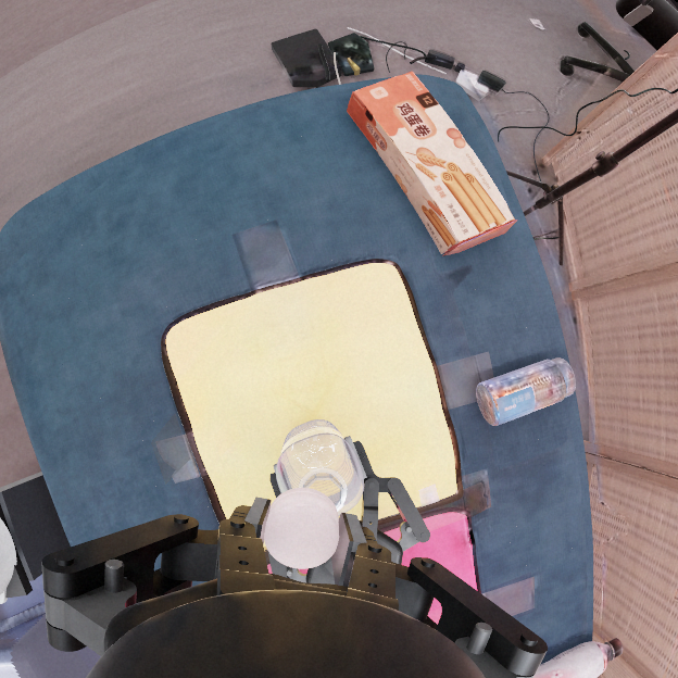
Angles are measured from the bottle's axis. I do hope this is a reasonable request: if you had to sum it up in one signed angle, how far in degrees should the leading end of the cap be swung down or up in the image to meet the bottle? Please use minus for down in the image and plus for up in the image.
-10°
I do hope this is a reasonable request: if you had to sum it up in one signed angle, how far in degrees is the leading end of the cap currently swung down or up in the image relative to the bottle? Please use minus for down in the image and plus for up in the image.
+10°
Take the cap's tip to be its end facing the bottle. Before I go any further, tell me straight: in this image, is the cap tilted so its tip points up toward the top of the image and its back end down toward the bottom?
Yes
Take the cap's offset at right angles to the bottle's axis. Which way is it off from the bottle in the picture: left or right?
Left
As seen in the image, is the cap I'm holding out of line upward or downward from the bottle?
upward
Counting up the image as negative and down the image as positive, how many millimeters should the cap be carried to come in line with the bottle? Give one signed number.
+8.1 mm
